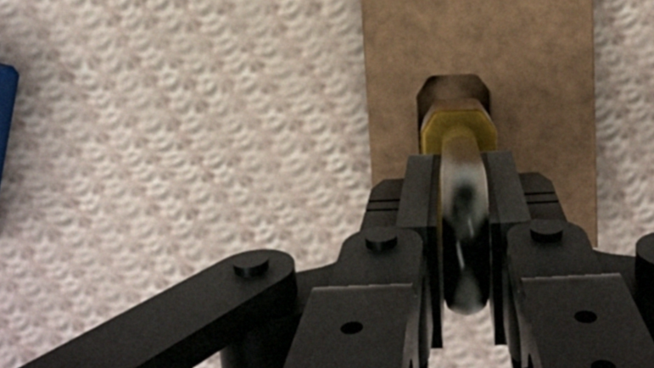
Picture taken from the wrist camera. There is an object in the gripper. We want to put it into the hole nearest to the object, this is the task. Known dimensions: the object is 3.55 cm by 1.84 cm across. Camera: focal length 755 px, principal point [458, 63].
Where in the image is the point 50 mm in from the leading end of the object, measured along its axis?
[461, 200]
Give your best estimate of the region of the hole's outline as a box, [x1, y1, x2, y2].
[416, 73, 494, 206]
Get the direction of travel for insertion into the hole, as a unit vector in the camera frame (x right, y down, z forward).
[-0.03, -0.14, 0.99]
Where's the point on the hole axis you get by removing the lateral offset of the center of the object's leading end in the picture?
[456, 145]
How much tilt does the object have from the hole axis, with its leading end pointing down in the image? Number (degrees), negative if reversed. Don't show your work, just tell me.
5
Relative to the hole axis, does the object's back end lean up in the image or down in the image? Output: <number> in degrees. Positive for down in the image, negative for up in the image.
-5
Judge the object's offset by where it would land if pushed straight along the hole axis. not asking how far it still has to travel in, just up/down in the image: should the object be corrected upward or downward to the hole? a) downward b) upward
b
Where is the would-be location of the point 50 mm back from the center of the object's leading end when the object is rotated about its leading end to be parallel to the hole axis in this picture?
[464, 222]
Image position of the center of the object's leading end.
[457, 161]
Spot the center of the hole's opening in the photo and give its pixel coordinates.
[455, 140]
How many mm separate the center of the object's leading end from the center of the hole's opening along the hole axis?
Can't tell exactly from nearly end-on: roughly 0 to 11 mm. A look from the side would settle it.
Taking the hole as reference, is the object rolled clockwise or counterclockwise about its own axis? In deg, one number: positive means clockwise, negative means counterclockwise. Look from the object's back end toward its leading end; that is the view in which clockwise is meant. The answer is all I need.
1
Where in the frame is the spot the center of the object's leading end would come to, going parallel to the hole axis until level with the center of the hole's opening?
[457, 156]
